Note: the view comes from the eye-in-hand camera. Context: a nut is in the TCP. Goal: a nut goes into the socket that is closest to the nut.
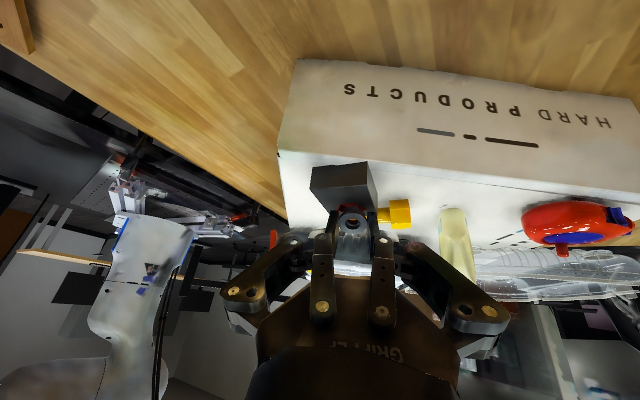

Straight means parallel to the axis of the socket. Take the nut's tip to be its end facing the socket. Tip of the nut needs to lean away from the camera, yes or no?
No
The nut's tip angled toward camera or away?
away
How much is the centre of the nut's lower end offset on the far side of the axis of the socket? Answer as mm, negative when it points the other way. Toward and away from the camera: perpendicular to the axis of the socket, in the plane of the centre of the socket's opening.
-3.1
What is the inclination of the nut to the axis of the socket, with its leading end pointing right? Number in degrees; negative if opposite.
-1
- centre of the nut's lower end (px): (352, 214)
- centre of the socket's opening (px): (350, 209)
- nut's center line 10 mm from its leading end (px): (352, 222)
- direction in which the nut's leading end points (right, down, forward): [0.13, -0.60, 0.79]
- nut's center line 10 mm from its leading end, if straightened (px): (352, 225)
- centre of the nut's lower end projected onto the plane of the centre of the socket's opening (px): (353, 208)
